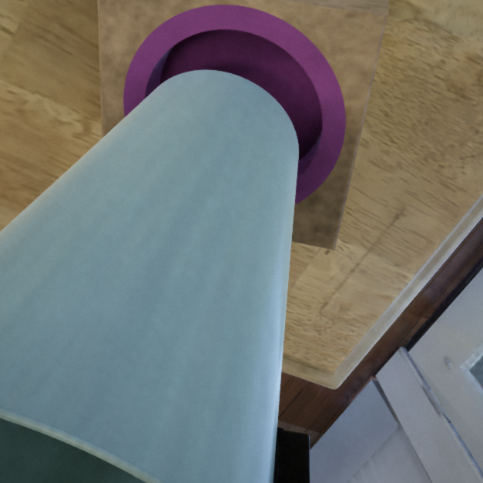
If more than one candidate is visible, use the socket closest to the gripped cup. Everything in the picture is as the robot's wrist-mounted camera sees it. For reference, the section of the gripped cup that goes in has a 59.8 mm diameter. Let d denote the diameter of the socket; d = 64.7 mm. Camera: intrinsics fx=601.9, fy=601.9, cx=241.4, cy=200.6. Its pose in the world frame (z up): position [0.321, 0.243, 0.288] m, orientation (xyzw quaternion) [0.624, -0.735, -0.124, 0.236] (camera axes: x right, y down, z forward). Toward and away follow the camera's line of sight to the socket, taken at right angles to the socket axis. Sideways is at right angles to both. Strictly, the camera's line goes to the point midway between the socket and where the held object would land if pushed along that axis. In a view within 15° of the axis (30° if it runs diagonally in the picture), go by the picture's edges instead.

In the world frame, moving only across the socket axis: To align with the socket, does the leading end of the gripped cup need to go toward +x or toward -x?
+x
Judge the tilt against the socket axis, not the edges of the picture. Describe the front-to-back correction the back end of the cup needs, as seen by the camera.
Leaning toward the camera
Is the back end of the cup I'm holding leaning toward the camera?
No.
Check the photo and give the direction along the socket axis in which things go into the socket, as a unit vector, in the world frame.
[0.00, -0.39, -0.92]
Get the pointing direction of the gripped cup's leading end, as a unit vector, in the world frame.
[0.15, -0.44, -0.88]
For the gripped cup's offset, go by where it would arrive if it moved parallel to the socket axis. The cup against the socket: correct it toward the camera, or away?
toward the camera
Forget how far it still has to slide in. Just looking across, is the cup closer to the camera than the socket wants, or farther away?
farther away
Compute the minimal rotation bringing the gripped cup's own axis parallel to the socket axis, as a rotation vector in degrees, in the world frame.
[3, 8, -4]
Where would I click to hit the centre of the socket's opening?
(230, 120)
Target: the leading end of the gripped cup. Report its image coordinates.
(219, 141)
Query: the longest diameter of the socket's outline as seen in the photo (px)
183
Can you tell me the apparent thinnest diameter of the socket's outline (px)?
163
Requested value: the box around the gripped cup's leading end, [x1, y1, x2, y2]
[143, 67, 299, 202]
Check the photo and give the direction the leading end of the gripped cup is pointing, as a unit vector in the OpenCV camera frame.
[0.25, -0.64, 0.73]
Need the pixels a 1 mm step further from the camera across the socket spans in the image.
2.5
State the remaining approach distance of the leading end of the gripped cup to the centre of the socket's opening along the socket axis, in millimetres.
10.2 mm
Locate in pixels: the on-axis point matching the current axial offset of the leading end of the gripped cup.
(224, 132)
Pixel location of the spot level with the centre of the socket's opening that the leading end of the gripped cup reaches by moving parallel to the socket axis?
(226, 128)
